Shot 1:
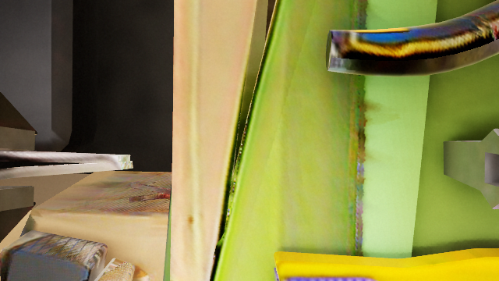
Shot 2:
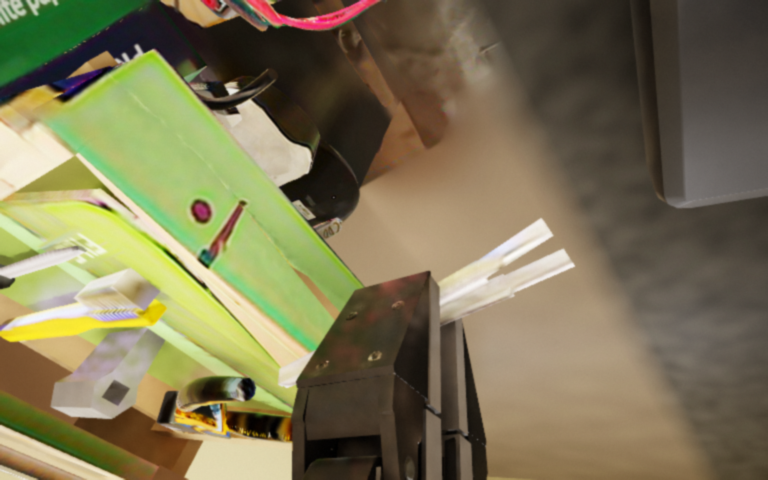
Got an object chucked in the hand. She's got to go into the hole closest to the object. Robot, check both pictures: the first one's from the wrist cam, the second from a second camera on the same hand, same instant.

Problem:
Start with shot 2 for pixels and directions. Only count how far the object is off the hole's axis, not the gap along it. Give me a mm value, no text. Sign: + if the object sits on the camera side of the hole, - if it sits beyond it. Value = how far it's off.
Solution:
-6.3

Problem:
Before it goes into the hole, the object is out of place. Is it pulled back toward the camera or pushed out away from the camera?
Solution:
Pushed out

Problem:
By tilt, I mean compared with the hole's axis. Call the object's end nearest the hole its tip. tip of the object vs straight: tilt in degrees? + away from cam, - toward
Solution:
-7.5°

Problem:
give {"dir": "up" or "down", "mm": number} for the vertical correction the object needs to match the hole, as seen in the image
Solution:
{"dir": "down", "mm": 4.0}

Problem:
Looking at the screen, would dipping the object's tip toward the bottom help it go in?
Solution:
No
